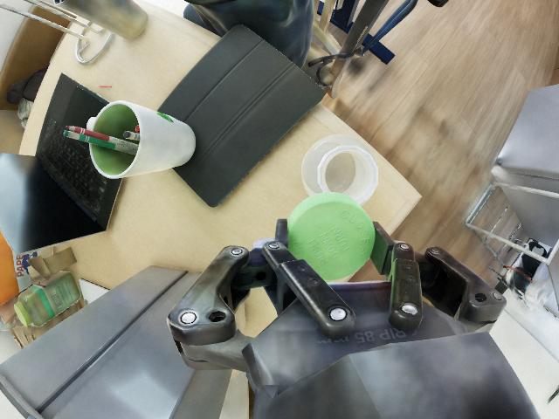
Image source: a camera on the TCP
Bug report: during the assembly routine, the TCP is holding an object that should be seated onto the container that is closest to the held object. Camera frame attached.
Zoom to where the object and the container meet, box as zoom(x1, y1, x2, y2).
zoom(190, 80, 450, 340)
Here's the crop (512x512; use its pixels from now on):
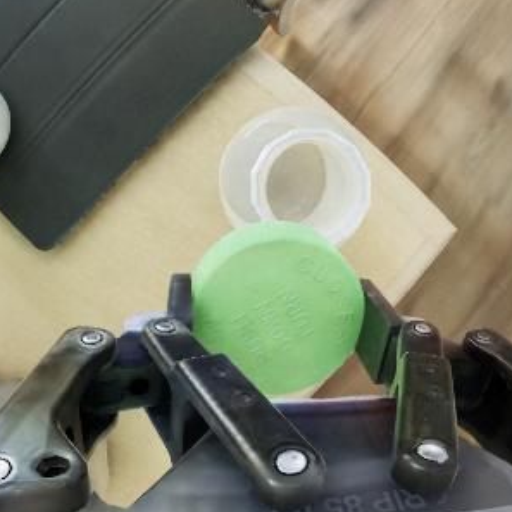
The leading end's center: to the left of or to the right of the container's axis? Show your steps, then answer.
Leading end at (270, 299), container at (313, 189)
Gap along the axis ≈ 37.9 mm
Pushed straight on, it lands at (261, 274)
Its miss has a component of 48.8 px to the left
Scale that way ≈ 2.3 px/mm
Offset = 48.8 / 2.3 = 21.2 mm
So: left
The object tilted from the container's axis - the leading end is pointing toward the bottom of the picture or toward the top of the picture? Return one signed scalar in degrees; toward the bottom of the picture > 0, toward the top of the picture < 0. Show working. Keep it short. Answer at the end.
Leading end at (270, 299)
10 mm back along its center line: (275, 312)
If it were straight, that would be at (273, 308)
The difference has a component of 4.4 px toward the bottom of the picture
At about 2.81 px/mm, that's 4.4 / 2.81 = 1.6 mm
Its tail end leans asin(1.6 / 10) = 9° that way, so its leading end points toward the top of the picture
So: -9
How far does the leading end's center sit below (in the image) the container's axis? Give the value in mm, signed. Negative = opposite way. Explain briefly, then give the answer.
Leading end at (270, 299), container at (313, 189)
Gap along the axis ≈ 37.9 mm
Pushed straight on, it lands at (261, 274)
Its miss has a component of 86.3 px toward the bottom of the picture
Scale that way ≈ 2.32 px/mm
Offset = 86.3 / 2.32 = 37.2 mm
So: +37.2
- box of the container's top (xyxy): [253, 128, 370, 249]
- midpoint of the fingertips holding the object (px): (270, 292)
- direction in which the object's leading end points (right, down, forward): [0.03, -0.35, 0.93]
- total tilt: 10°
